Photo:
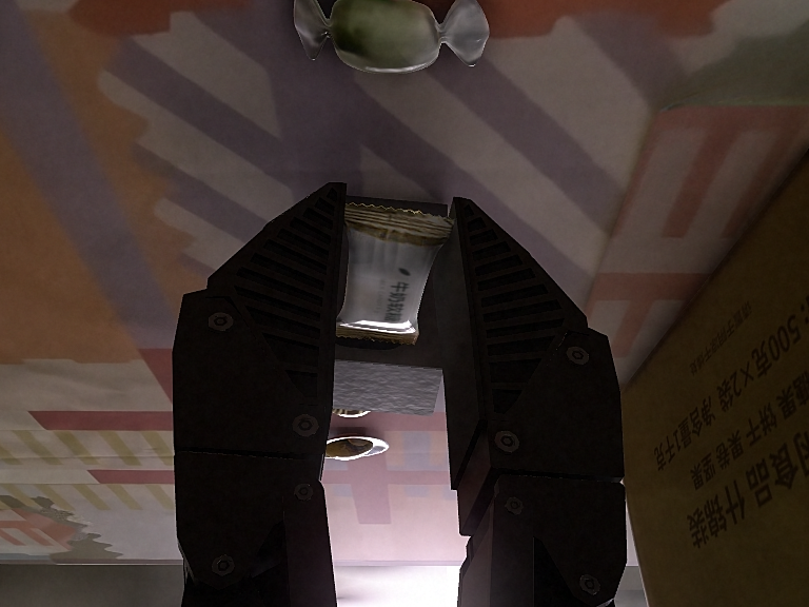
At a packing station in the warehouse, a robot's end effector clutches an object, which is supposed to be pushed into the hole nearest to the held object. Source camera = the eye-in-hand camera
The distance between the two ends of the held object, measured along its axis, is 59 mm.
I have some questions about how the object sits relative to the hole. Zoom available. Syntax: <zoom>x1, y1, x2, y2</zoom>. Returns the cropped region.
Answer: <zoom>300, 210, 510, 420</zoom>
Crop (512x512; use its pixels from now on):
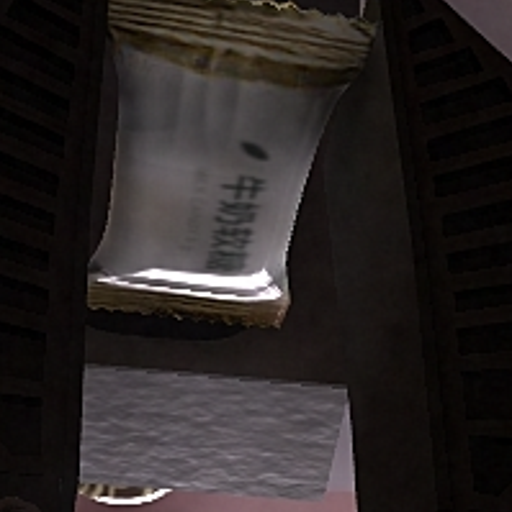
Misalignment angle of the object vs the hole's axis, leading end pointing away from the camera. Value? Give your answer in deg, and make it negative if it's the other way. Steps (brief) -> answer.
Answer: If it were straight, the object would be seen about 31° from end-on
It's seen about 33° from end-on
Its tail end leans 33 - 31 = 2° farther from the camera, so its leading end points closer to the camera
So: -2
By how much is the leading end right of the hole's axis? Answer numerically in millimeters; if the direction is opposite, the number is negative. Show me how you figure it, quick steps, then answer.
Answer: Leading end at [178, 317], hole at [159, 307]
Gap along the axis ≈ 2.1 mm
Pushed straight in, it lands at [178, 326]
Its miss has a component of 19.1 px right
Scale that way ≈ 8.08 px/mm
Offset = 19.1 / 8.08 = 2.4 mm
So: 2.4
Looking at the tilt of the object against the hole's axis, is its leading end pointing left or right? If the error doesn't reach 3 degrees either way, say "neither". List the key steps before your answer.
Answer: Leading end at [178, 317]
50 mm back along its center line: [231, 51]
If it were straight, that would be at [196, 54]
The difference has a component of 34.7 px right
At about 10.1 px/mm, that's 34.7 / 10.1 = 3.4 mm
Its tail end leans asin(3.4 / 50) = 4° that way, so its leading end points left
So: Left
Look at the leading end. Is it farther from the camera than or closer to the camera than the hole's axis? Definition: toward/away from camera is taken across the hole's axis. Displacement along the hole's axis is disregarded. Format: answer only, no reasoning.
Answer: Closer
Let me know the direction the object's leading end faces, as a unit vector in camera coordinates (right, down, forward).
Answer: [-0.14, 0.57, 0.81]
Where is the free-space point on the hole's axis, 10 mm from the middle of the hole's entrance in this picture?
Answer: [162, 264]
